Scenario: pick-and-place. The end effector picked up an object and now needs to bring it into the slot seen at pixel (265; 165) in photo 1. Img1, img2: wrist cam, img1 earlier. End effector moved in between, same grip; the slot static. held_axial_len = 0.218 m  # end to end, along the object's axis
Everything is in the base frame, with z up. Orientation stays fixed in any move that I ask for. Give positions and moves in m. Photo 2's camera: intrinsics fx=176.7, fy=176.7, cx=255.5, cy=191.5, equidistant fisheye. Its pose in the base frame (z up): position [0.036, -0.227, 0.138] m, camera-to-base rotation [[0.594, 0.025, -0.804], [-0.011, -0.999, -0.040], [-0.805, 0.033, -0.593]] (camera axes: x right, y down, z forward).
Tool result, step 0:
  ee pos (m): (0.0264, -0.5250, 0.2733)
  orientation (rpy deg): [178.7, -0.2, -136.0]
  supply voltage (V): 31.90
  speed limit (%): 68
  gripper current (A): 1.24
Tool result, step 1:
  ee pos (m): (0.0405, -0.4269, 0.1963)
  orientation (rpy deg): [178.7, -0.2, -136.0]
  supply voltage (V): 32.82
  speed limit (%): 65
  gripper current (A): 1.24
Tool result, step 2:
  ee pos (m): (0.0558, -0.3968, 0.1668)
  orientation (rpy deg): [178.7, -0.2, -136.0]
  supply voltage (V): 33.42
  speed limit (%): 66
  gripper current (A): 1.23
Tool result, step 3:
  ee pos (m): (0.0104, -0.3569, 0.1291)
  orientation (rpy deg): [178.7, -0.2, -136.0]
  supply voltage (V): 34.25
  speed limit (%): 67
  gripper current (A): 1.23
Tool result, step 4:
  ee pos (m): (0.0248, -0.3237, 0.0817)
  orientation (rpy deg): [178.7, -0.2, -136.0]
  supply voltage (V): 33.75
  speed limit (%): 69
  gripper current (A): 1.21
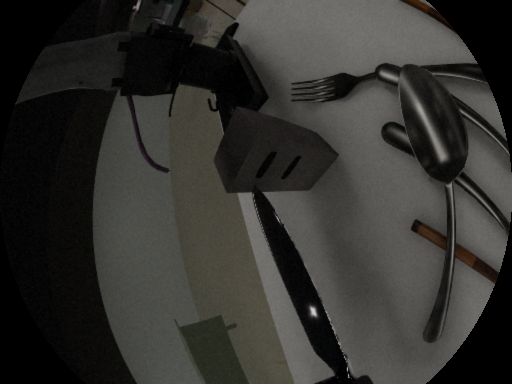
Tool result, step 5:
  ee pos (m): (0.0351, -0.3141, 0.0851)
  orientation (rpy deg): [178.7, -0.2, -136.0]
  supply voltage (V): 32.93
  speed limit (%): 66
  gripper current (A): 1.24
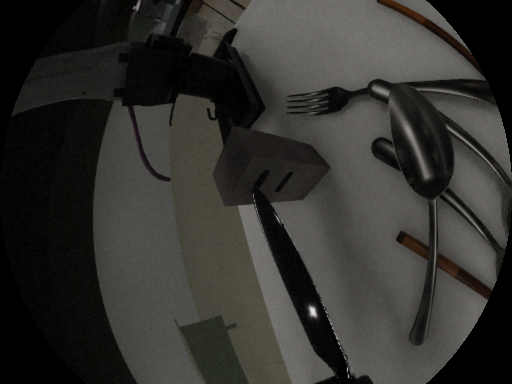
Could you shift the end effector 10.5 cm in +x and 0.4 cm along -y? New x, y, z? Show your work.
Now at (0.0351, -0.3141, 0.0851)
Move by (0.1050, -0.0040, 0.0000)
x: 0.0351 + 0.1050 = 0.1401
y: -0.3141 - 0.0040 = -0.3181
z: 0.0851 + 0.0000 = 0.0851
Final answer: (0.1401, -0.3181, 0.0851)

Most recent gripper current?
1.24 A
